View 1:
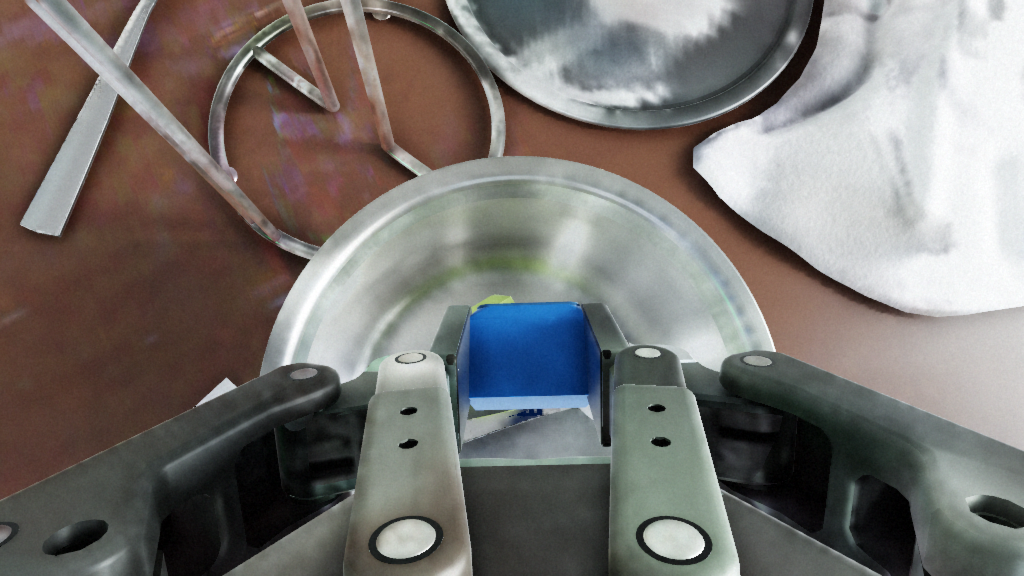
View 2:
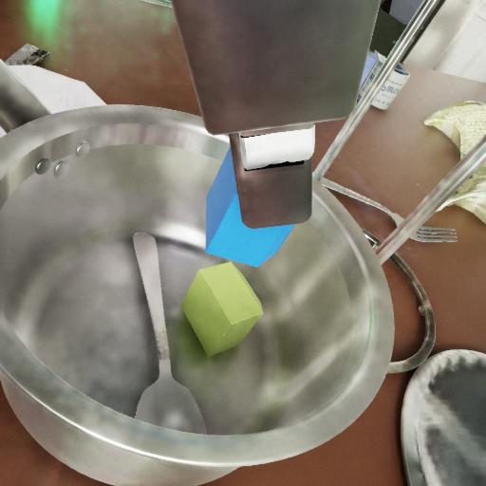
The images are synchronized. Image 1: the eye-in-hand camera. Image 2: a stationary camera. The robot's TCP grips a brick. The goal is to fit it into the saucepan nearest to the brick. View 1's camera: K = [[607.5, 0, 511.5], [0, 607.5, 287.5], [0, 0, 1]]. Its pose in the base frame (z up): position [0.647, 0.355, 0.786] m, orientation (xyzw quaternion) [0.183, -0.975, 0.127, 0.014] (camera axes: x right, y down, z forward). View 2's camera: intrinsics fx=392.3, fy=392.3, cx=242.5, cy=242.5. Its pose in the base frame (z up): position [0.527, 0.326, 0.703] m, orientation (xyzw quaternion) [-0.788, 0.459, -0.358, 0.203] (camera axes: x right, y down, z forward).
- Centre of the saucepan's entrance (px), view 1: [528, 402]
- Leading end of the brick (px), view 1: [529, 372]
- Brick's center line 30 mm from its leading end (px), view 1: [529, 353]
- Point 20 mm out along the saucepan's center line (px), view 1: [536, 397]
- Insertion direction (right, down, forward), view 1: [-0.07, 0.24, 0.97]
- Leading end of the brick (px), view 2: [232, 231]
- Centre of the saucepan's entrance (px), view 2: [208, 229]
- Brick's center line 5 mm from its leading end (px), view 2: [238, 221]
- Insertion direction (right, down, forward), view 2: [-0.38, 0.65, 0.66]
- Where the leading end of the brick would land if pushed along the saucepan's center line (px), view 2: [230, 235]
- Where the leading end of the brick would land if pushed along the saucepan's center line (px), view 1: [528, 372]
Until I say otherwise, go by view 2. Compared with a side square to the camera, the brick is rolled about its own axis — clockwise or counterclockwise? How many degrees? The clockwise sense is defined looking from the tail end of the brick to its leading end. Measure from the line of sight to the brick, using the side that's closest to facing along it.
Counterclockwise, 20°
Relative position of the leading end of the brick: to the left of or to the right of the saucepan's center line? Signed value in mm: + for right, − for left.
8.2
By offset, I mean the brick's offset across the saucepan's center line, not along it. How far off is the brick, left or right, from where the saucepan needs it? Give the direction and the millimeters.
8.2 mm right
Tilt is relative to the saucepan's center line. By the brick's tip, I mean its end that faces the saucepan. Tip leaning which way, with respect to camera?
Toward the camera.
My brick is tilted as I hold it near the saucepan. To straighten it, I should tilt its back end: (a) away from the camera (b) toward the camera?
b
